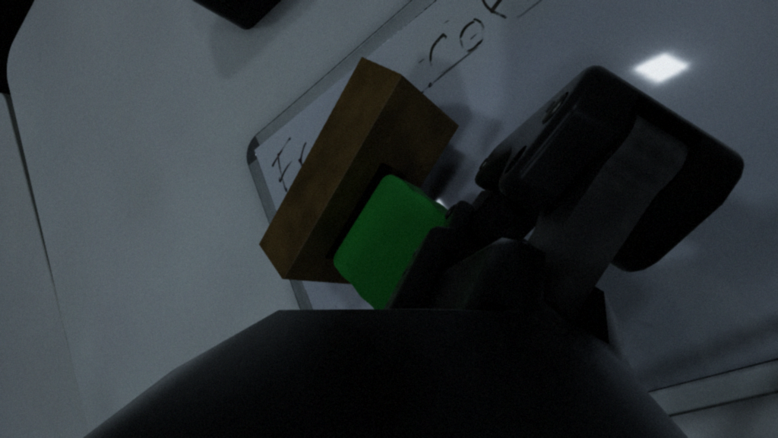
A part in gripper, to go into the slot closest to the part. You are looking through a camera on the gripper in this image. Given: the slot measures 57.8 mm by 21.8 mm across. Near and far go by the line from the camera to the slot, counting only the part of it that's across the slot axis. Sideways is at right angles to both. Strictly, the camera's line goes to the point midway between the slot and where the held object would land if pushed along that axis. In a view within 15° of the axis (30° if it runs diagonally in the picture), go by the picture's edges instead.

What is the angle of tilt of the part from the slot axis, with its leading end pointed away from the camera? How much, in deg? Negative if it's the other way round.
-3.6
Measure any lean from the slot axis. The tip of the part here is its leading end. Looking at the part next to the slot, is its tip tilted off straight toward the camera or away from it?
Its tip is tilted off toward the camera.
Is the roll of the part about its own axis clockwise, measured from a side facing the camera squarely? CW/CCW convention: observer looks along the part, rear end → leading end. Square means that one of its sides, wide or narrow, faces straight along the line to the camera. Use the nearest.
No
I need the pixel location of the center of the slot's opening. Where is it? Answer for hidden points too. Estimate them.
x=366, y=216
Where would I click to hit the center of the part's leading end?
x=369, y=220
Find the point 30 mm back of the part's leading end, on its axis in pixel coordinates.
x=407, y=255
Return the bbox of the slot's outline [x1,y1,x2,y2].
[324, 162, 407, 261]
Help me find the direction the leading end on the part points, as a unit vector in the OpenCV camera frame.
[-0.63, -0.55, 0.55]
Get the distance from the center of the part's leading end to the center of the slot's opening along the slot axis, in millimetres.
3.2 mm
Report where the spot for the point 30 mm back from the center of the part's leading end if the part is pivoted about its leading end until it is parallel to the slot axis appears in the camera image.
x=405, y=253
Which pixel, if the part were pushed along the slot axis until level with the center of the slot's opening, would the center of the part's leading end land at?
x=365, y=217
